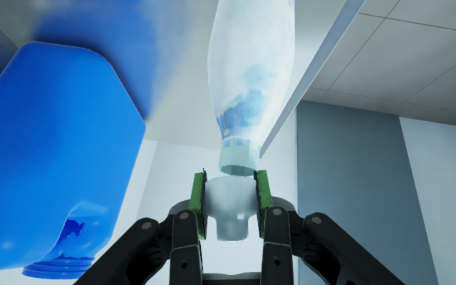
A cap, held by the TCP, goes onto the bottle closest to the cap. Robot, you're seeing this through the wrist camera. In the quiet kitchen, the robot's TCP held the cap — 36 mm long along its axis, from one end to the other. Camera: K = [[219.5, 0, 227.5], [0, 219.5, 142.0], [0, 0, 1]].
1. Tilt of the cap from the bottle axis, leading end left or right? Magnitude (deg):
8.6 degrees left
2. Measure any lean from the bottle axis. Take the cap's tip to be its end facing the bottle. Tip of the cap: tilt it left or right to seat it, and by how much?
Right by 8.6°
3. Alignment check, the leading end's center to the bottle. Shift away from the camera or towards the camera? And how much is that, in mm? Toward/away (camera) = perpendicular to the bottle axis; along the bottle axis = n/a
Unclear from this view: probably between 1.0 mm away and 11.0 mm away. I'd look again from closer, or from another side.
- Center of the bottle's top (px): x=237, y=171
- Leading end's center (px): x=230, y=182
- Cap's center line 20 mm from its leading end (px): x=231, y=213
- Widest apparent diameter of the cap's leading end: 51 px
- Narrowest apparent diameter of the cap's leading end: 13 px
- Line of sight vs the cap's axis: 75.2 degrees
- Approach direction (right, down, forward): [0.12, -0.90, 0.42]
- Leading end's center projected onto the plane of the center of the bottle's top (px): x=232, y=169
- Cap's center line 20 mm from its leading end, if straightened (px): x=227, y=213
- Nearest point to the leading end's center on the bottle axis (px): x=236, y=184
